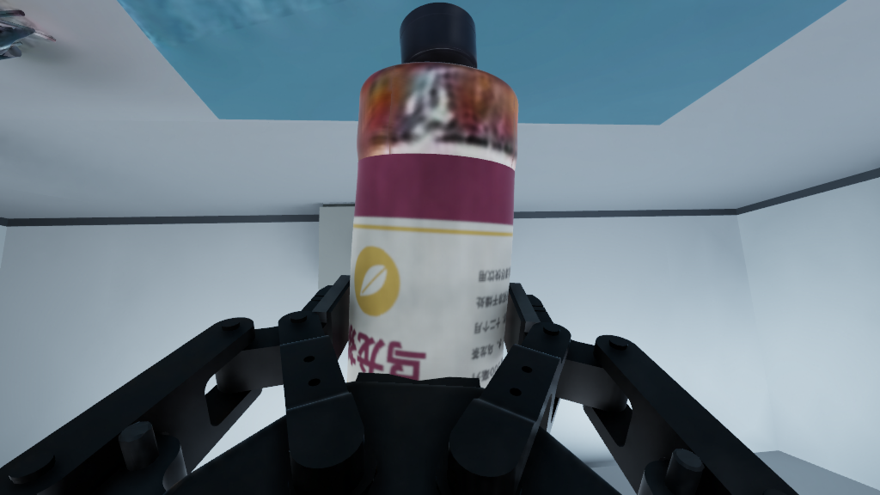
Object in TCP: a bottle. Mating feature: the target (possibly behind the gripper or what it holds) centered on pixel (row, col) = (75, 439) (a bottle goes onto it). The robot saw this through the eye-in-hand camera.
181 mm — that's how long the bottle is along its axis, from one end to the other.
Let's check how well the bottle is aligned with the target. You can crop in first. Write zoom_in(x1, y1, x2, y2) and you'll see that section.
zoom_in(240, 0, 690, 450)
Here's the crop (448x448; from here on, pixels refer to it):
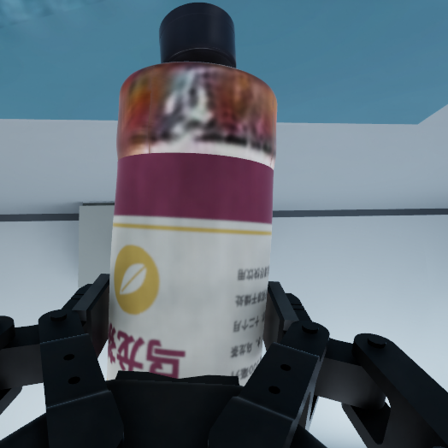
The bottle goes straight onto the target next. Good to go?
Not yet. Swing the bottle's rear end 6° right and 12° towards the camera, pivoting on its leading end. Move the bottle 3 mm towards the camera. Then guide it straight on.
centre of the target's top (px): [198, 75]
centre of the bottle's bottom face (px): [198, 92]
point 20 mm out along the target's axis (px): [200, 121]
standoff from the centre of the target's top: 6 mm
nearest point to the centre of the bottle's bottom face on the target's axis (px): [199, 88]
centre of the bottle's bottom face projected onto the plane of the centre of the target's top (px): [198, 79]
